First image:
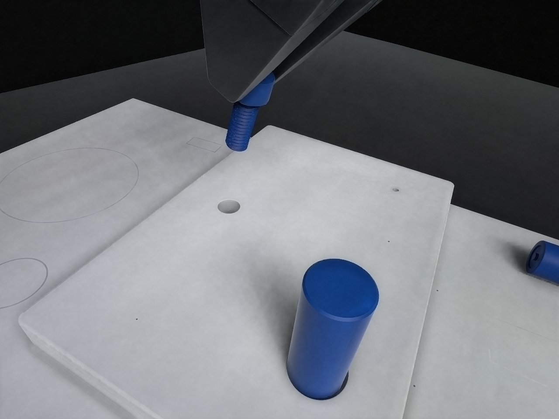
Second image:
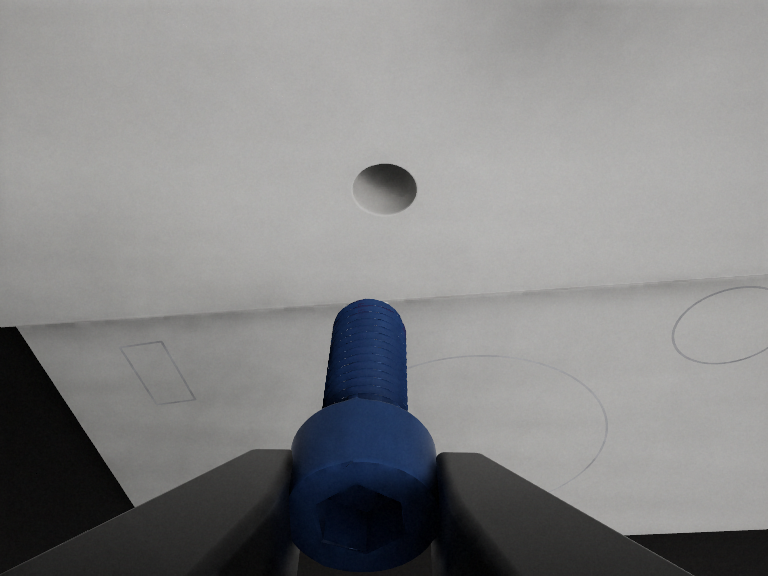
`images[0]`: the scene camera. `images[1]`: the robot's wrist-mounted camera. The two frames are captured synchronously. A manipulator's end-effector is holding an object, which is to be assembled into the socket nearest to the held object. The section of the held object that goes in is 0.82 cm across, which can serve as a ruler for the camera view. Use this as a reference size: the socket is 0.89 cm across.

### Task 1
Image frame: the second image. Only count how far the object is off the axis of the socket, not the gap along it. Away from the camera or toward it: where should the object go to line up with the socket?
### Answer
Away from it
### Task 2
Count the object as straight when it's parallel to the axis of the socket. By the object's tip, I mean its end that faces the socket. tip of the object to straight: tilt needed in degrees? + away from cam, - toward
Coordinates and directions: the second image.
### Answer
-14°
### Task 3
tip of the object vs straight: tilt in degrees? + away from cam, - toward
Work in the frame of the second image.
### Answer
+14°
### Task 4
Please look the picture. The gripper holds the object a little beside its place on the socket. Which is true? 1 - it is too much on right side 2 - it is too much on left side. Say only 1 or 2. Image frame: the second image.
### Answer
2
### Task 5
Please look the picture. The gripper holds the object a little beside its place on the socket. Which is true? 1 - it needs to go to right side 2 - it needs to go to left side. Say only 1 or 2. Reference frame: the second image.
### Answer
1
